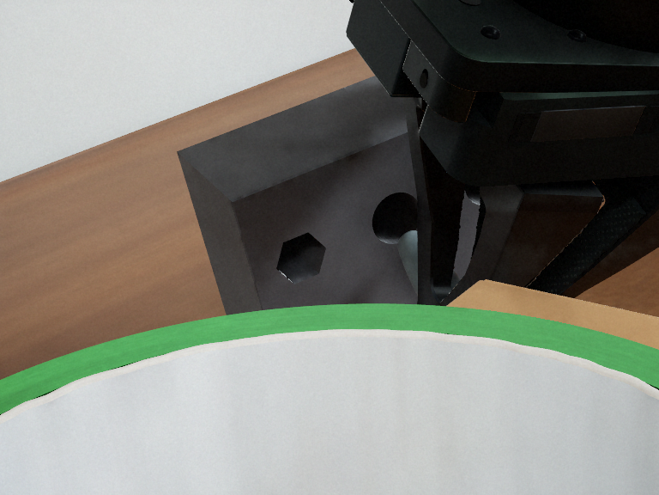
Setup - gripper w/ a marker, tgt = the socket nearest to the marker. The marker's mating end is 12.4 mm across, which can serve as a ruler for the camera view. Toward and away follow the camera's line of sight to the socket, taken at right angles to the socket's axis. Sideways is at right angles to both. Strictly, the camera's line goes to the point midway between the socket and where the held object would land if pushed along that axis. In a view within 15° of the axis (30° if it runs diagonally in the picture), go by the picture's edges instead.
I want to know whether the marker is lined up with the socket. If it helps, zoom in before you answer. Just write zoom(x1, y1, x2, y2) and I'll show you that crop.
zoom(320, 160, 480, 320)
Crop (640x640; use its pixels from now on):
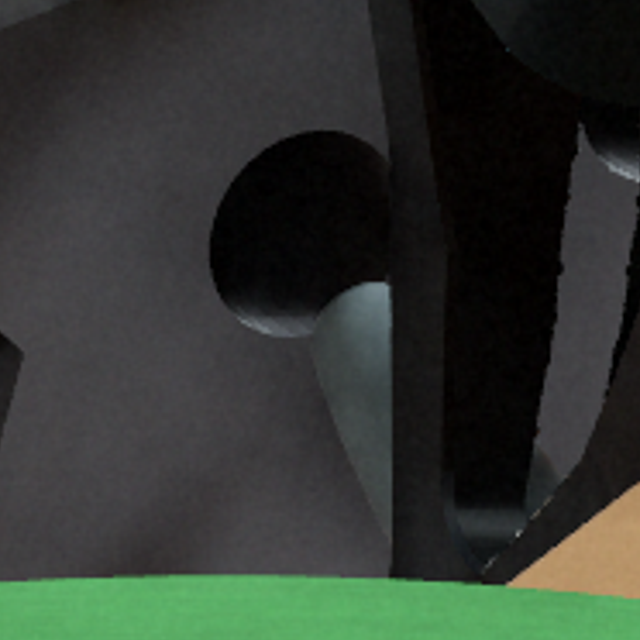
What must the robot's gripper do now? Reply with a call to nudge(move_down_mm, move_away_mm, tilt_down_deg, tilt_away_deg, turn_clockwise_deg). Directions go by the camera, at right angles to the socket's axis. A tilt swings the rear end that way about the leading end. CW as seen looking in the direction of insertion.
nudge(-2.5, -4.4, -16, -12, 0)
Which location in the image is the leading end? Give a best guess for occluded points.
(355, 315)
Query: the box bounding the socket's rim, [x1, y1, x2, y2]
[209, 130, 404, 336]
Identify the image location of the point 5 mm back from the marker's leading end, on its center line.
(385, 363)
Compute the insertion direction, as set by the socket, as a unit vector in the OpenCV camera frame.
[-0.41, -0.34, 0.84]
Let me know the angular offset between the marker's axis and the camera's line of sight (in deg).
49°
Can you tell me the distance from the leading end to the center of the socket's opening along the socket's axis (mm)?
4.0 mm
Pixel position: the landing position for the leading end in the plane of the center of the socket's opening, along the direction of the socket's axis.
(328, 295)
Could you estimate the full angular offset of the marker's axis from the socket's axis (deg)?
20°
